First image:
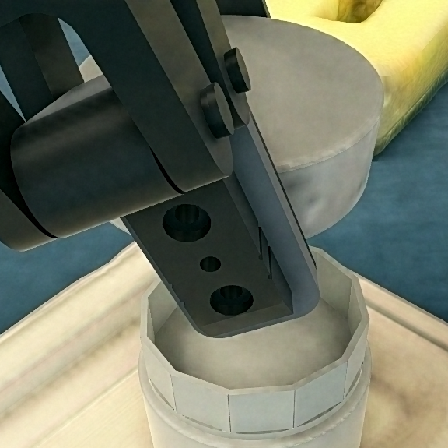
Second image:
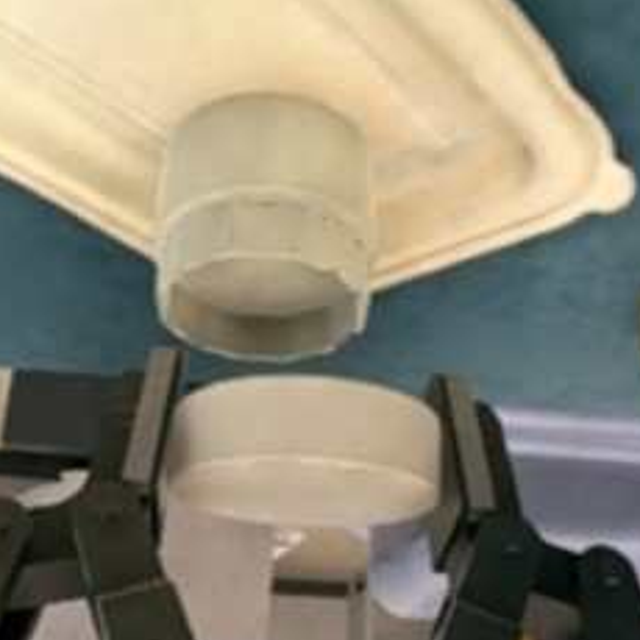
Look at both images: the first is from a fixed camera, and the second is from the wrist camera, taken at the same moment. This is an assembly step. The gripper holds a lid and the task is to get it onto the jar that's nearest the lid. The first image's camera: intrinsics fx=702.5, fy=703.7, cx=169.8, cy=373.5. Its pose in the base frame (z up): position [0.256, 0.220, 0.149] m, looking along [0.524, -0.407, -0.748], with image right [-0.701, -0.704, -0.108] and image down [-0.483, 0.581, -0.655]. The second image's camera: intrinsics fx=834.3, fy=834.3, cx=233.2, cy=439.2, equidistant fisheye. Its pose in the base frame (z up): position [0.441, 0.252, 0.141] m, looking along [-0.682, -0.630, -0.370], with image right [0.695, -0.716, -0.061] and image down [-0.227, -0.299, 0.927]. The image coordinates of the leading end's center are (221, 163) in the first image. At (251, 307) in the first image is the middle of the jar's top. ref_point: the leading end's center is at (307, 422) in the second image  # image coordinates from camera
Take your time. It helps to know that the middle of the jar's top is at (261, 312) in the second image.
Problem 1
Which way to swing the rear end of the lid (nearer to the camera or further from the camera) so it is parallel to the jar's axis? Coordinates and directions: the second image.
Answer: nearer

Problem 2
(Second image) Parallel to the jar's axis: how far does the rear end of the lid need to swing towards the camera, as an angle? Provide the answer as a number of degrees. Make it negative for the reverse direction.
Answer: 5

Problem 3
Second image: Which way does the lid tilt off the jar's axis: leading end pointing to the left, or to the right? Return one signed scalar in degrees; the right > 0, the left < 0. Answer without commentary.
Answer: 1

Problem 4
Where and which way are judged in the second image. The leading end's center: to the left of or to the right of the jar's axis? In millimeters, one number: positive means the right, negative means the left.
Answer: 11

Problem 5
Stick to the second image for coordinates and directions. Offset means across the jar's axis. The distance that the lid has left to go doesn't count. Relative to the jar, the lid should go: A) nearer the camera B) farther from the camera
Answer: B

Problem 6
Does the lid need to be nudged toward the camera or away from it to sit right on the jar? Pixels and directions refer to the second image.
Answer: Away from it
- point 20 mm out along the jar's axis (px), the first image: (248, 228)
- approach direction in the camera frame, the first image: [0.11, 0.65, 0.75]
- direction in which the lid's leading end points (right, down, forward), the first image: [0.03, 0.65, 0.76]
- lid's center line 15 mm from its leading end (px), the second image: (303, 494)
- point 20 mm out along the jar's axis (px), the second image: (257, 394)
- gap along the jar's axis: 28 mm
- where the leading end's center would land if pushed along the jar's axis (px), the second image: (310, 305)
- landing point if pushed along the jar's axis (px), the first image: (228, 275)
